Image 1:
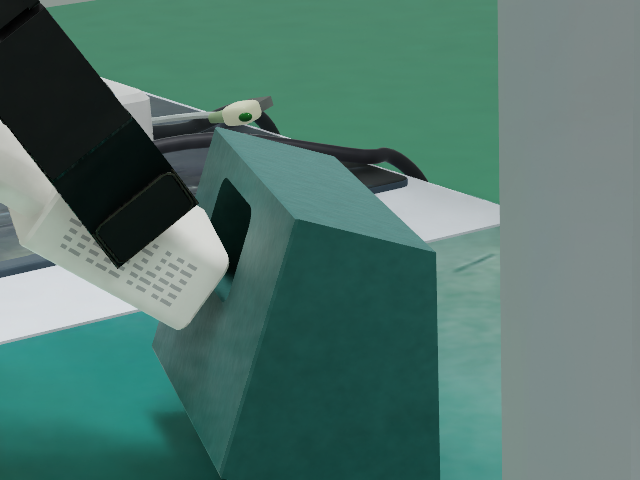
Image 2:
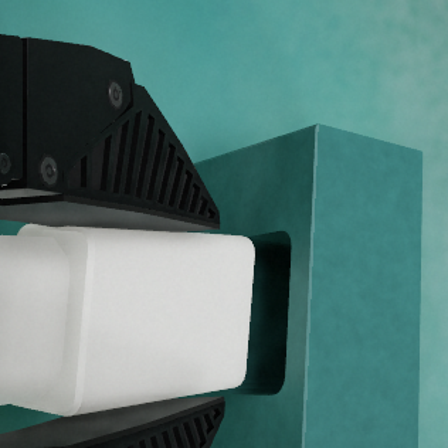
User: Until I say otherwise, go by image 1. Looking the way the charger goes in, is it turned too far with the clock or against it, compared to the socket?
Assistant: With it

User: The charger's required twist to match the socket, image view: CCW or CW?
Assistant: CCW

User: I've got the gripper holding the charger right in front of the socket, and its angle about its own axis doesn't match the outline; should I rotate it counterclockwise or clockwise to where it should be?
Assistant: Rotate it 7.9° counterclockwise.

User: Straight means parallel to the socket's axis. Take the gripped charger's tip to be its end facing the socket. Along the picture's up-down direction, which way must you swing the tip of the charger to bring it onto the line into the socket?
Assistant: Upward

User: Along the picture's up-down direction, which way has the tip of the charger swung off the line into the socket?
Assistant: Downward

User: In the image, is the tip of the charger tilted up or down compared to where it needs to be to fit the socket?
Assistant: down

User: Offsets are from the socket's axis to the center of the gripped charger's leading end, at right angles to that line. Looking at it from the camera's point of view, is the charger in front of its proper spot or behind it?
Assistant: behind

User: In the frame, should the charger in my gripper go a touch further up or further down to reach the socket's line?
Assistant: up

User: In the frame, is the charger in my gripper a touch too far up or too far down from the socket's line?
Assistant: down

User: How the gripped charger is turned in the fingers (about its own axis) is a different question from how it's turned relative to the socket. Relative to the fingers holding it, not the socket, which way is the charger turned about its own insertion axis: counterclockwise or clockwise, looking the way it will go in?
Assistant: Clockwise

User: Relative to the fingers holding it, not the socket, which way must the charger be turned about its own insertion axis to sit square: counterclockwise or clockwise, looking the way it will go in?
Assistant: Counterclockwise

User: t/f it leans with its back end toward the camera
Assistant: true
